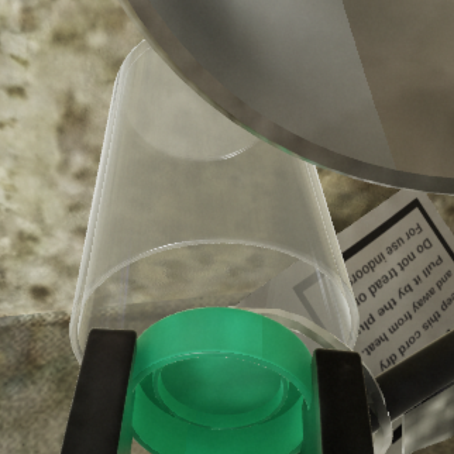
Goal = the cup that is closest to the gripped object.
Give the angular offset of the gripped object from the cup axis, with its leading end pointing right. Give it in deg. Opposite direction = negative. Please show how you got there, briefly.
Leading end at (221,369)
10 mm back along its center line: (218,421)
If it were straight, that would be at (224,424)
The difference has a component of 6.1 px left
At about 6.59 px/mm, that's 6.1 / 6.59 = 0.9 mm
Its back end leans asin(0.9 / 10) = 5° that way, so its leading end points right
Final answer: 5

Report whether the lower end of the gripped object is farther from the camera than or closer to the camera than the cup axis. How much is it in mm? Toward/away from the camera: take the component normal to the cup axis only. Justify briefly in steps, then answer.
Leading end at (221,369), cup at (214,338)
Gap along the axis ≈ 14.3 mm
Pushed straight in, it lands at (217,300)
Its miss has a component of 38.2 px closer to the camera
Scale that way ≈ 3.53 px/mm
Offset = 38.2 / 3.53 = 10.8 mm
Final answer: closer, 10.8 mm

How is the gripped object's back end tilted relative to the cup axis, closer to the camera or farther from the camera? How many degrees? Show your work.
Leading end at (221,369)
10 mm back along its center line: (218,421)
If it were straight, that would be at (224,424)
The difference has a component of 3.0 px closer to the camera
At about 3.6 px/mm, that's 3.0 / 3.6 = 0.8 mm
Its back end leans asin(0.8 / 10) = 5° that way, so its leading end points farther from the camera
Final answer: closer, 5°

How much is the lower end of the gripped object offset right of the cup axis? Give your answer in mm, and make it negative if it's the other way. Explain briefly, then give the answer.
Leading end at (221,369), cup at (214,338)
Gap along the axis ≈ 14.3 mm
Pushed straight in, it lands at (217,300)
Its miss has a component of 4.8 px right
Scale that way ≈ 5.6 px/mm
Offset = 4.8 / 5.6 = 0.9 mm
Final answer: 0.9
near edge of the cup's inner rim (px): (209,244)
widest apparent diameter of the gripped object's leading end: 187 px
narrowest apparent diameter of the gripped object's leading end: 122 px
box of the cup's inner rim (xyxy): [77, 244, 350, 414]
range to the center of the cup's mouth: 15.3 cm
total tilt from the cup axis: 7°
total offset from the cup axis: 10.9 mm
